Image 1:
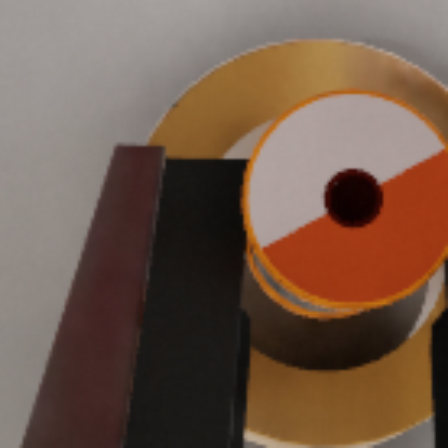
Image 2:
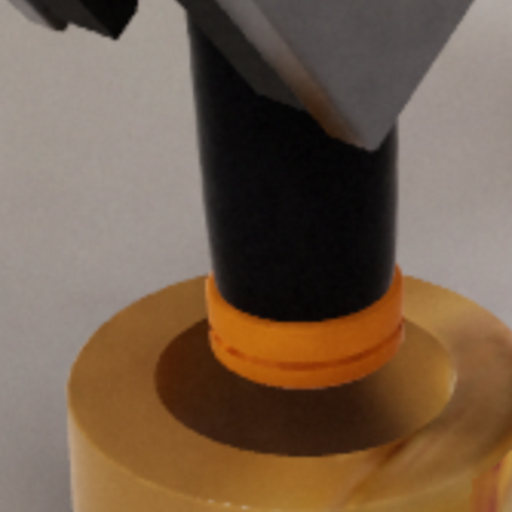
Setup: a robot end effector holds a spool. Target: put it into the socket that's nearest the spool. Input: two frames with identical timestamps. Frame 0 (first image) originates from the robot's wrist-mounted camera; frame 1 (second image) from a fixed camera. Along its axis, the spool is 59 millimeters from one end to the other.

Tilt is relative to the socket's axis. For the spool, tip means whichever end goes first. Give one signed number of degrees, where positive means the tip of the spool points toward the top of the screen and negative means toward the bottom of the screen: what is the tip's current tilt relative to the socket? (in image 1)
4
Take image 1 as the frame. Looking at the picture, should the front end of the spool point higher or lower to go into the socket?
lower
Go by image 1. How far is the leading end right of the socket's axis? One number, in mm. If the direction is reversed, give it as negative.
0.3
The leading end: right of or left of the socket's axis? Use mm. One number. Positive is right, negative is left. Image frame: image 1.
0.3
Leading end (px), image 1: x=326, y=236
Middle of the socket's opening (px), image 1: x=321, y=240
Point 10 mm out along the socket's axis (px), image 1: x=326, y=228
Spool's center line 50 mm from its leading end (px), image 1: x=348, y=205
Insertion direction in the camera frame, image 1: [-0.06, 0.12, 0.99]
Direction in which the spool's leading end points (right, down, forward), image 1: [-0.04, 0.05, 1.00]
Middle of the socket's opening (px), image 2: x=304, y=372
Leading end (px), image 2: x=307, y=338
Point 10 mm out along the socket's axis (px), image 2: x=307, y=275
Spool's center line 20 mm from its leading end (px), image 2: x=297, y=131
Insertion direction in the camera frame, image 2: [-0.04, 0.79, 0.61]
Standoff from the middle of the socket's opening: 3.8 mm
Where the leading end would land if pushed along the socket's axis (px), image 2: x=306, y=374
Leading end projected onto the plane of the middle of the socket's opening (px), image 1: x=324, y=241
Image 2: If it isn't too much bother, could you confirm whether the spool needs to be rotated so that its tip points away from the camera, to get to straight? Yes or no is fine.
No
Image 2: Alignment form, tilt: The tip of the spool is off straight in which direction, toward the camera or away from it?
The tip is off straight by 2° away from the camera.
